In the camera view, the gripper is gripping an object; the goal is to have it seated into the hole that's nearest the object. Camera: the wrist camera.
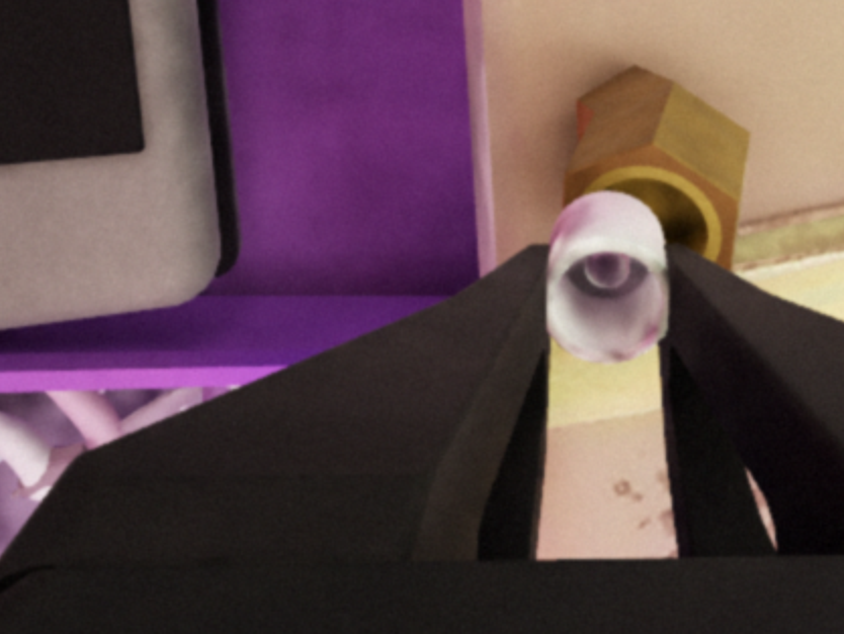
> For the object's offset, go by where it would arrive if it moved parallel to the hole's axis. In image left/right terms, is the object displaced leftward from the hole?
Yes
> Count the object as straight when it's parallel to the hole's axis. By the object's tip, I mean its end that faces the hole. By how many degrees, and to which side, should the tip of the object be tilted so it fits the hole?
9° to the right
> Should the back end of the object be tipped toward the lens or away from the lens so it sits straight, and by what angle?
Away from the lens, 15°
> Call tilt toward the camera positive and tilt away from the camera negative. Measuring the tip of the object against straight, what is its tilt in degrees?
-15°
